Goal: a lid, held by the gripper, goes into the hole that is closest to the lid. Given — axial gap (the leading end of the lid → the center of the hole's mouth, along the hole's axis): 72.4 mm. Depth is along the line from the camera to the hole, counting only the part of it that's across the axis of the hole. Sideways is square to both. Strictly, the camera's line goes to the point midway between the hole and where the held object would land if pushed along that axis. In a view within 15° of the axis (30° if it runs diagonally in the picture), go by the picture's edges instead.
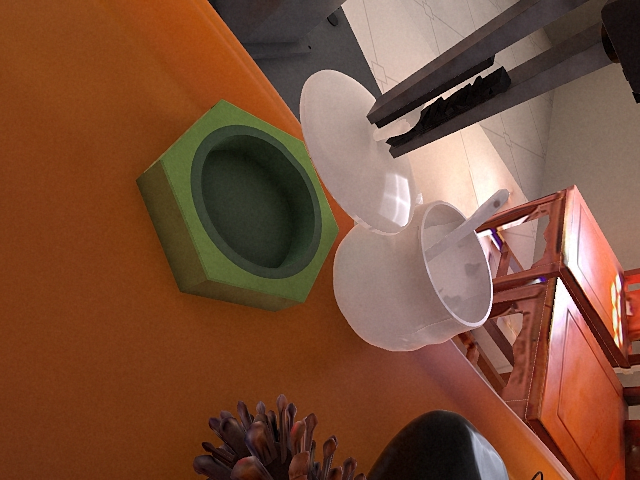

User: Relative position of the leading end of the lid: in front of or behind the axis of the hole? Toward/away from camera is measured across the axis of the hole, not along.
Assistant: In front

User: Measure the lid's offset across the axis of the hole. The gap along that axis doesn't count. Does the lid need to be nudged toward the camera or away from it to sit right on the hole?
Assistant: Away from it

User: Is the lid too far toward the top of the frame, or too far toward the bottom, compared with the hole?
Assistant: Too far toward the bottom

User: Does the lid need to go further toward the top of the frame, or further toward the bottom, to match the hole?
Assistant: Further toward the top

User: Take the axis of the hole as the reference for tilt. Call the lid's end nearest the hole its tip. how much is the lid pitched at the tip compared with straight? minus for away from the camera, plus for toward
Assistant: +5°
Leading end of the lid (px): [360, 153]
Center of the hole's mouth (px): [263, 199]
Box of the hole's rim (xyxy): [201, 135, 314, 268]
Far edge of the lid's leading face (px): [391, 135]
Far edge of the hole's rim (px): [302, 178]
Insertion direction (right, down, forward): [-0.69, 0.30, 0.66]
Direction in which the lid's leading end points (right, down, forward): [-0.74, 0.33, 0.59]
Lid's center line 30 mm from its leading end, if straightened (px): [418, 121]
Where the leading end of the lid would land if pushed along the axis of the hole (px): [257, 210]
